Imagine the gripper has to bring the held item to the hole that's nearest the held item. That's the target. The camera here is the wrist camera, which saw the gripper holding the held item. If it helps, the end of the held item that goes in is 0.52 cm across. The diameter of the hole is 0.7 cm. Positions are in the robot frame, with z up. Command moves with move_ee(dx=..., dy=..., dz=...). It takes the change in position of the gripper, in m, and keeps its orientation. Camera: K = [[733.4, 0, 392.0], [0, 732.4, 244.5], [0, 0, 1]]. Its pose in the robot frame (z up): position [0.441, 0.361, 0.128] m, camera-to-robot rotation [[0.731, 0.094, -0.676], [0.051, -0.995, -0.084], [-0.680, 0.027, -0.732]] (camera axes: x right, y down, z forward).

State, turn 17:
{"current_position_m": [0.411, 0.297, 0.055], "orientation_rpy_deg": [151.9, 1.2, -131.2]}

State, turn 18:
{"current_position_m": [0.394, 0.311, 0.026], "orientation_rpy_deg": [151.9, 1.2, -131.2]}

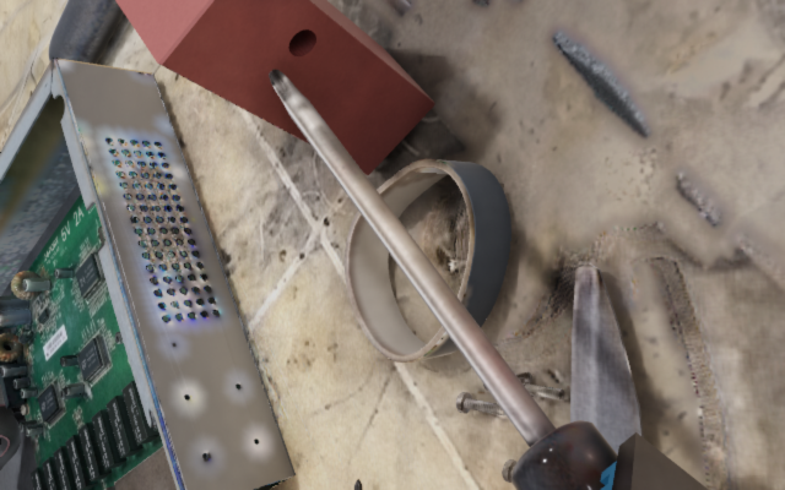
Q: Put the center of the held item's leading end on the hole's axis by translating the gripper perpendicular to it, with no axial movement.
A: move_ee(dx=0.004, dy=0.005, dz=-0.008)
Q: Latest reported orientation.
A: [151.9, 1.2, -131.2]
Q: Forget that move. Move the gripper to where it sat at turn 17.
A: move_ee(dx=0.017, dy=-0.014, dz=0.029)
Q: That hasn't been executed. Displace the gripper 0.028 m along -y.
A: move_ee(dx=0.000, dy=-0.028, dz=0.000)
